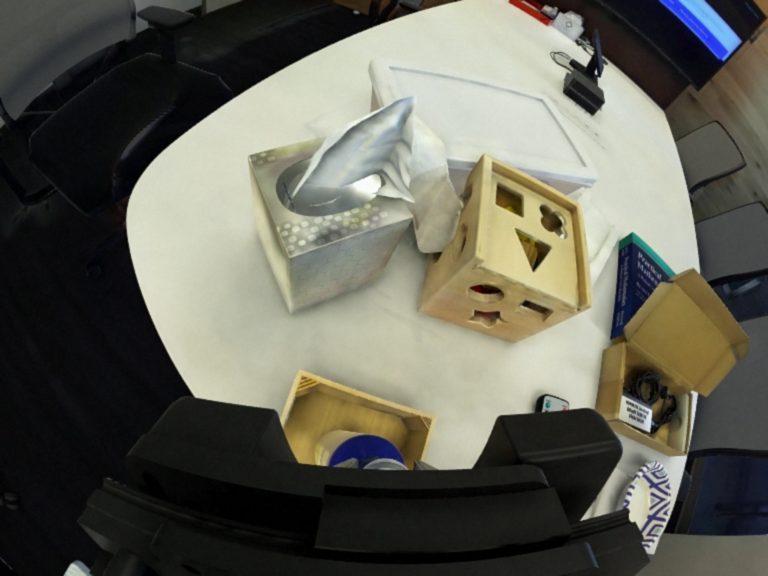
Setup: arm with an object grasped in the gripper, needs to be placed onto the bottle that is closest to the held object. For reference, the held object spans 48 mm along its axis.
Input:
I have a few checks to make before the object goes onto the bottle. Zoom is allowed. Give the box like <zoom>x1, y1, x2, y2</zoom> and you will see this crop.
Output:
<zoom>330, 440, 440, 550</zoom>
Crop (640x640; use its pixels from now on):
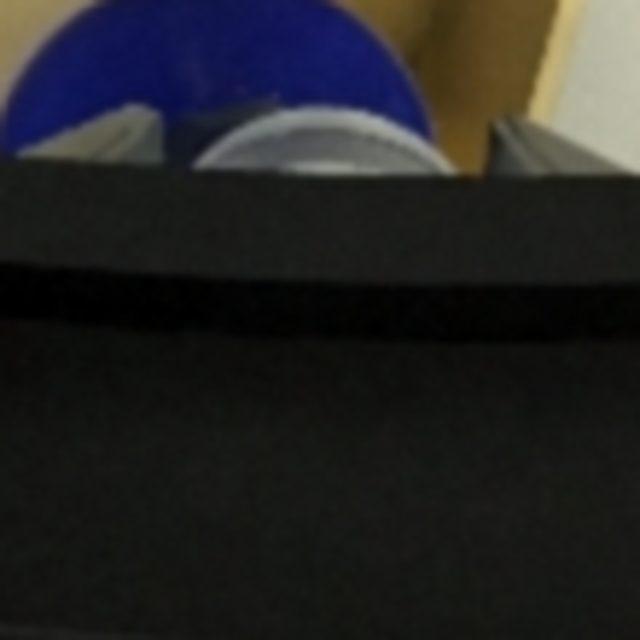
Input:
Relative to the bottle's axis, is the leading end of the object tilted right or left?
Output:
Right
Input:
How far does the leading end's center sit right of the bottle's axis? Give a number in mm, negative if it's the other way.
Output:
0
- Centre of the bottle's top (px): (273, 227)
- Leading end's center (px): (322, 263)
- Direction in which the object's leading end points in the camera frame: [0.00, 0.40, 0.92]
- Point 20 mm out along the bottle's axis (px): (328, 261)
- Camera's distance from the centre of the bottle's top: 19.8 cm
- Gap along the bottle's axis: 18 mm
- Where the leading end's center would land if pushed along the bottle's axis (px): (274, 233)
